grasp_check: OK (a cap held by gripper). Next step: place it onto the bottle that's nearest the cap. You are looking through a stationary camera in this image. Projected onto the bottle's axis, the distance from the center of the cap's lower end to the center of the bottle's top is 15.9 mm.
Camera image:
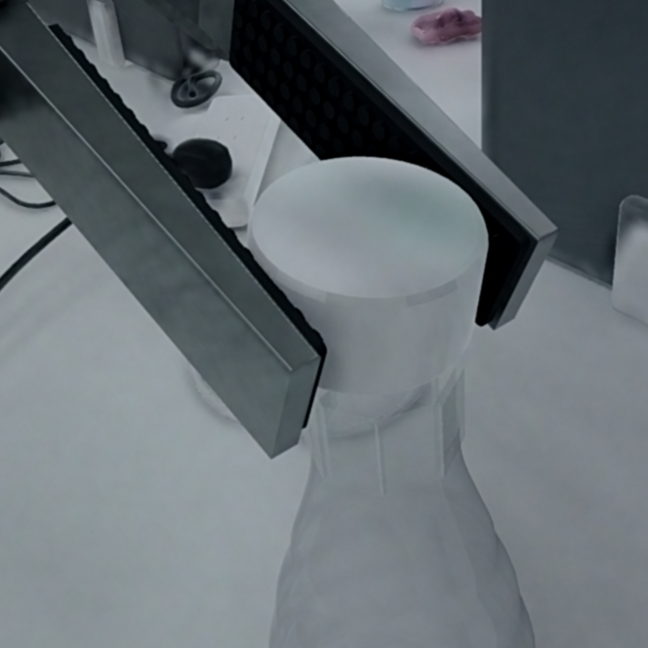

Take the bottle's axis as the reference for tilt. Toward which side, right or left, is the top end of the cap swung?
right
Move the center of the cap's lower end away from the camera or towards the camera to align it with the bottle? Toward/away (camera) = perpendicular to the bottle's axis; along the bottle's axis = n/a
Away
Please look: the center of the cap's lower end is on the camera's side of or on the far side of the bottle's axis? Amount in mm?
Camera's side, 7.7 mm
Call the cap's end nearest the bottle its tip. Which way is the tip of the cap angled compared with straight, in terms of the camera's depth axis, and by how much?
Away from the camera, 8°
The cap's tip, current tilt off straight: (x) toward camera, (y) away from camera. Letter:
y
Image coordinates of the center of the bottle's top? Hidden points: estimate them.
x=378, y=368
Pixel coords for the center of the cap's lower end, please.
x=361, y=318
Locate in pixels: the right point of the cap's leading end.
x=469, y=319
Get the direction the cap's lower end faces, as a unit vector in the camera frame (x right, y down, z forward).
[-0.02, 0.76, 0.65]
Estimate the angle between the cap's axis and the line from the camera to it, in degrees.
47°
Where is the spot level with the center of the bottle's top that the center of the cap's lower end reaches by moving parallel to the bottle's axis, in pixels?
x=368, y=400
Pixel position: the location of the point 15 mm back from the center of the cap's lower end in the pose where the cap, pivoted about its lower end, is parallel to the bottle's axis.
x=353, y=232
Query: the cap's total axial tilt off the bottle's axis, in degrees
10°
